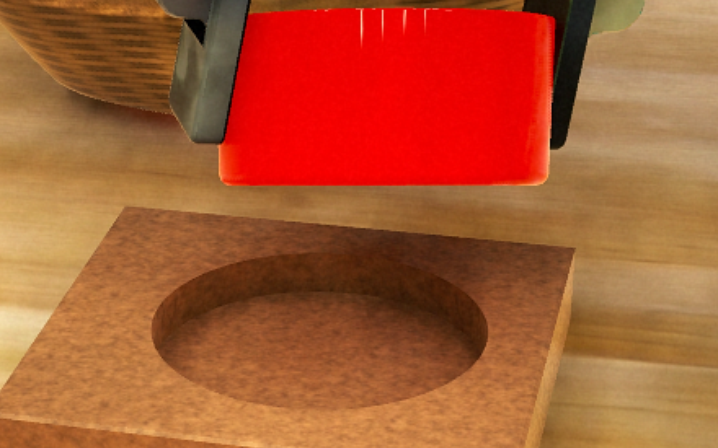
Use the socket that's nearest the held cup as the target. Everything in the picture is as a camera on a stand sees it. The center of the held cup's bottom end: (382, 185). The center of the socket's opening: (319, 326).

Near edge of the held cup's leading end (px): (384, 185)
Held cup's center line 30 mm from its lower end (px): (383, 44)
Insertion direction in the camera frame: [0.02, 0.87, 0.49]
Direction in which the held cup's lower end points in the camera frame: [0.00, 1.00, 0.09]
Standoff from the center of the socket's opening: 29.7 mm
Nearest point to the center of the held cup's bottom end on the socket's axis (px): (320, 202)
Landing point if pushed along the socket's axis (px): (379, 308)

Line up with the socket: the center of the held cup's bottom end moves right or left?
Left

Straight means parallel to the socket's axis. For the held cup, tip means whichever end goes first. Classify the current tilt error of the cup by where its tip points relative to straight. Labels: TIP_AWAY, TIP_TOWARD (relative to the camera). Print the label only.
TIP_TOWARD

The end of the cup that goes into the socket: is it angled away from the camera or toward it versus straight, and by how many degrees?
Toward the camera, 24°

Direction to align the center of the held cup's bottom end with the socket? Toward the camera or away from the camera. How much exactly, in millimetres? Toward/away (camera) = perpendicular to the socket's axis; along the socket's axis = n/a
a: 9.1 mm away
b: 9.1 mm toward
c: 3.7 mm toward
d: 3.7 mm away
b
